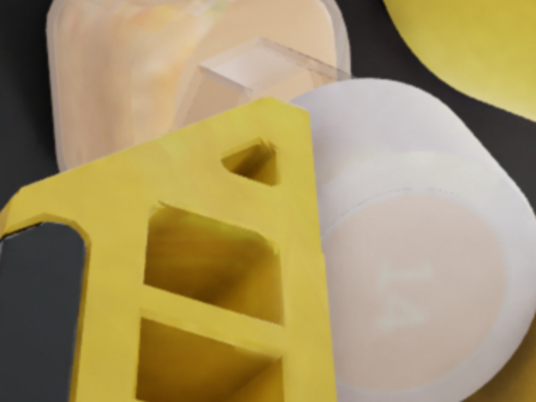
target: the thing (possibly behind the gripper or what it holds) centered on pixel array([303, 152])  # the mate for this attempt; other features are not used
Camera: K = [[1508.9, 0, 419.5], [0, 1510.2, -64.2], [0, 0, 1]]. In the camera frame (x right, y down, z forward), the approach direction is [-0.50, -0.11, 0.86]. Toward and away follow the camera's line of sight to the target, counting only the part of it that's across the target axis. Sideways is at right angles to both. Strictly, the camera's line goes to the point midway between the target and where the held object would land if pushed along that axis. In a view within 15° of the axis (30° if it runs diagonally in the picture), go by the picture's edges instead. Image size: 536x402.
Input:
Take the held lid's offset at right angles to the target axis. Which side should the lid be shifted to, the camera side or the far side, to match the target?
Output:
The far side, 7 mm.

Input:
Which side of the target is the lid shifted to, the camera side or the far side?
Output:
The camera side, 7 mm.

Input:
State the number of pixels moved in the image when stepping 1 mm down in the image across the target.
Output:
8.4

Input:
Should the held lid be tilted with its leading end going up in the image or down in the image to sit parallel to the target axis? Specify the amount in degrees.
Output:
down, 14°

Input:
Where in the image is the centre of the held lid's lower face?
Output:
(353, 207)

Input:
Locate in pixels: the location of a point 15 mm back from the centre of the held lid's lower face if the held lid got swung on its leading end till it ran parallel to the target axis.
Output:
(427, 249)

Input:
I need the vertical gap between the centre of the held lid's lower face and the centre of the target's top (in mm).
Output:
26 mm

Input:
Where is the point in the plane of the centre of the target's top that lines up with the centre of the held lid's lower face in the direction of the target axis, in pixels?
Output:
(248, 147)

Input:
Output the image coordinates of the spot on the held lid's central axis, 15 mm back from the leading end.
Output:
(394, 275)

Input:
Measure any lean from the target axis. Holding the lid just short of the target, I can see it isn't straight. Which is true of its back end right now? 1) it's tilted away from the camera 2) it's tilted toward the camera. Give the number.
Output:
2

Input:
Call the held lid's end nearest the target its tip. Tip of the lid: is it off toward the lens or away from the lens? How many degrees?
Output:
Away from the lens, 6°

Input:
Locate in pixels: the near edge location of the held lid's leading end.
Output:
(242, 142)

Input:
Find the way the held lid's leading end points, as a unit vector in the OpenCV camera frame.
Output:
[-0.30, -0.26, 0.92]

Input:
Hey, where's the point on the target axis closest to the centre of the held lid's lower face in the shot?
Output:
(413, 211)

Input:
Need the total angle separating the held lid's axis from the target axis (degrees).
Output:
15°
